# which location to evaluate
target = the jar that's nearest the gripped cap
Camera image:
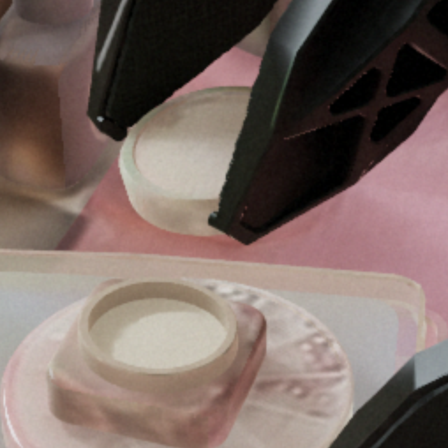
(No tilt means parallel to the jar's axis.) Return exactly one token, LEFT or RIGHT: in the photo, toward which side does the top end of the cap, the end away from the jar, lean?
LEFT

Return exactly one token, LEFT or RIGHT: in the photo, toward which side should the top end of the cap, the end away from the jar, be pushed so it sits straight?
RIGHT

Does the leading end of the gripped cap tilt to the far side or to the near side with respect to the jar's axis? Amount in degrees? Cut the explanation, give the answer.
Far side, 3°

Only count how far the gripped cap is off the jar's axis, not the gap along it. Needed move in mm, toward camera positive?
7.8 mm

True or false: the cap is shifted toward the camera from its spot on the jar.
False
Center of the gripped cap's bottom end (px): (223, 173)
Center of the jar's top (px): (156, 323)
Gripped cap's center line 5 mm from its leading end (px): (216, 148)
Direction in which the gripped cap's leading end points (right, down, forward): [0.17, 0.73, 0.66]
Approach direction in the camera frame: [-0.01, 0.78, 0.63]
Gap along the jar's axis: 23.4 mm
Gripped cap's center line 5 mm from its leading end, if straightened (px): (222, 147)
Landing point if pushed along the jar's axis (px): (224, 292)
